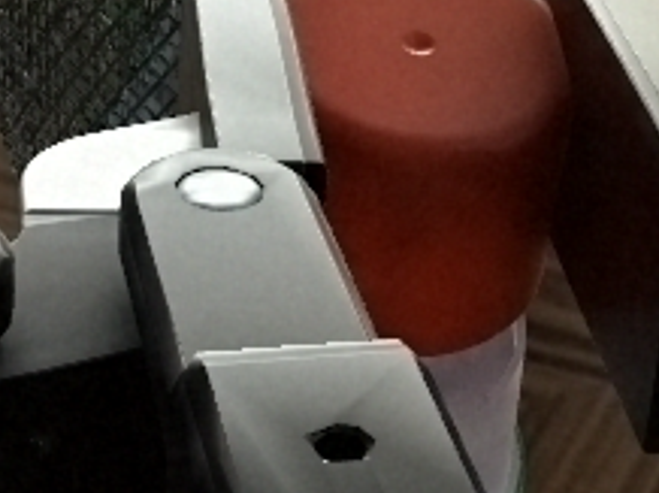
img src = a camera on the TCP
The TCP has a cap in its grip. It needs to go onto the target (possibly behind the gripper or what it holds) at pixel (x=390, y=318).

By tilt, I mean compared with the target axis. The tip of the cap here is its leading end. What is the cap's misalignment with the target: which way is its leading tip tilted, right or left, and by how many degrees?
Left, 4 degrees

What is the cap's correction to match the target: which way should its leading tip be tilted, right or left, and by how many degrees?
Right, 4 degrees

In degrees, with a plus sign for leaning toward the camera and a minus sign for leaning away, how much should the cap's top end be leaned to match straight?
+4°

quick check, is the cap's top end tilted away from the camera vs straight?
yes

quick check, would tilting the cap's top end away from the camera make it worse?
yes

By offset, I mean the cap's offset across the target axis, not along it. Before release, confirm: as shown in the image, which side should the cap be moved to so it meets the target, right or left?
Right

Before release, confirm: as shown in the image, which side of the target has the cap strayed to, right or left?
Left
